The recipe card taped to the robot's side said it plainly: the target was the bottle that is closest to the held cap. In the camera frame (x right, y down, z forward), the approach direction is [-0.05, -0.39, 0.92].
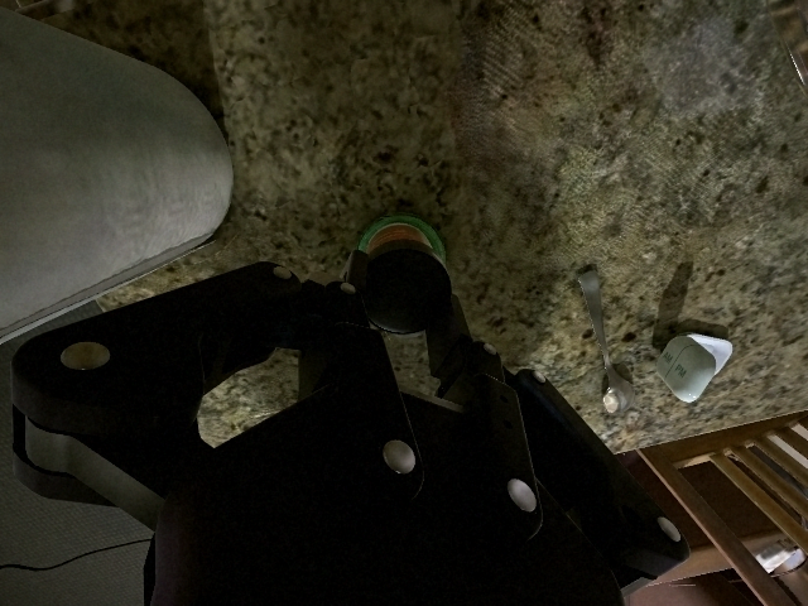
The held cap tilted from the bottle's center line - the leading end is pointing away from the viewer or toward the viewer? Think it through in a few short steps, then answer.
Leading end at (402, 281)
10 mm back along its center line: (403, 291)
If it were straight, that would be at (404, 288)
The difference has a component of 2.5 px away from the viewer
At about 2.2 px/mm, that's 2.5 / 2.2 = 1.1 mm
Its back end leans asin(1.1 / 10) = 6° that way, so its leading end points toward the viewer
Answer: toward
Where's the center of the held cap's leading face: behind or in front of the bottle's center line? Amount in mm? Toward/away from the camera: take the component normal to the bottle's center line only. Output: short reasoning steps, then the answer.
Leading end at (402, 281), bottle at (407, 310)
Gap along the axis ≈ 11.1 mm
Pushed straight on, it lands at (401, 273)
Its miss has a component of 37.6 px toward the viewer
Scale that way ≈ 1.9 px/mm
Offset = 37.6 / 1.9 = 19.8 mm
Answer: in front, 19.8 mm
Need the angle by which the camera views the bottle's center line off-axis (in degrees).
25 degrees
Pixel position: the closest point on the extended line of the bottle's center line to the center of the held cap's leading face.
(409, 320)
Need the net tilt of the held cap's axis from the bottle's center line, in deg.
7 degrees
